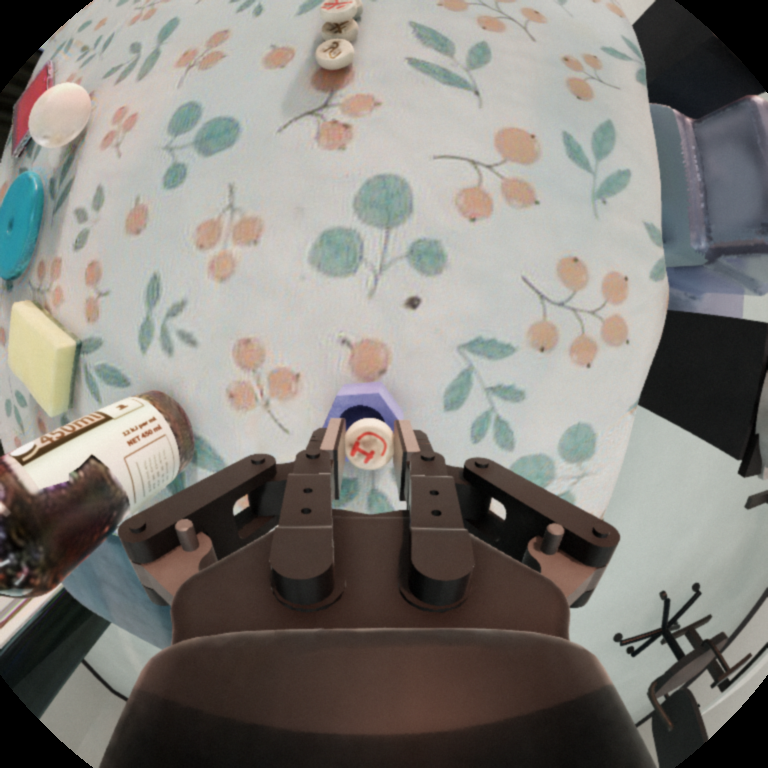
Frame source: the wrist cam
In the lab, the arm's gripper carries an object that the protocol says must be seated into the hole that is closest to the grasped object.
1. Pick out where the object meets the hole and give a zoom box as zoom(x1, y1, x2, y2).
zoom(320, 370, 450, 500)
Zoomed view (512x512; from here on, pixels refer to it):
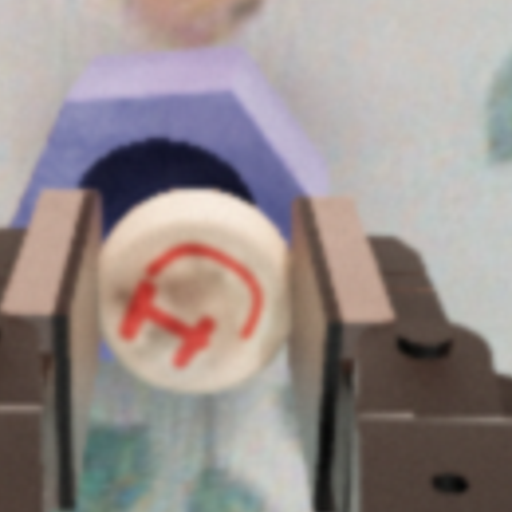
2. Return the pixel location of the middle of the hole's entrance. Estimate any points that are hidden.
(163, 231)
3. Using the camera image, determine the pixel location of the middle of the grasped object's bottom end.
(195, 275)
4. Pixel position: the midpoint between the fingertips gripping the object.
(195, 291)
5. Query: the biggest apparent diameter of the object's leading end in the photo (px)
191 px
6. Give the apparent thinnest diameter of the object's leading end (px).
173 px
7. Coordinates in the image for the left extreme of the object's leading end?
(102, 252)
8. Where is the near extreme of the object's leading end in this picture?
(219, 188)
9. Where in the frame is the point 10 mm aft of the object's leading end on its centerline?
(194, 310)
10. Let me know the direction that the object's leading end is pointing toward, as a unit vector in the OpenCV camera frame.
[-0.03, -0.24, 0.97]
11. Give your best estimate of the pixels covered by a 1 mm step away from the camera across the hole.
7.0
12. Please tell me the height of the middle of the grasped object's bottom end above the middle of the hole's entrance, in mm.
12.5 mm
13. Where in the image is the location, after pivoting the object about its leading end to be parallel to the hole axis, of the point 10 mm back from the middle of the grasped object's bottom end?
(187, 309)
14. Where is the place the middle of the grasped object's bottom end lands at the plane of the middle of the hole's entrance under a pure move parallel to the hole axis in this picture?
(204, 237)
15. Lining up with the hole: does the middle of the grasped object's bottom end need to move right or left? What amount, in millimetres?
left, 5.4 mm
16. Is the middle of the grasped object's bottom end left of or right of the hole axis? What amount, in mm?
right, 5.4 mm
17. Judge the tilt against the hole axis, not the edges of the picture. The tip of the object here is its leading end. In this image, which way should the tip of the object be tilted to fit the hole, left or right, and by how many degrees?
Right, 4 degrees
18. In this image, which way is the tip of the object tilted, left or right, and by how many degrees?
Left, 4 degrees
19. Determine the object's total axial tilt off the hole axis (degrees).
5°
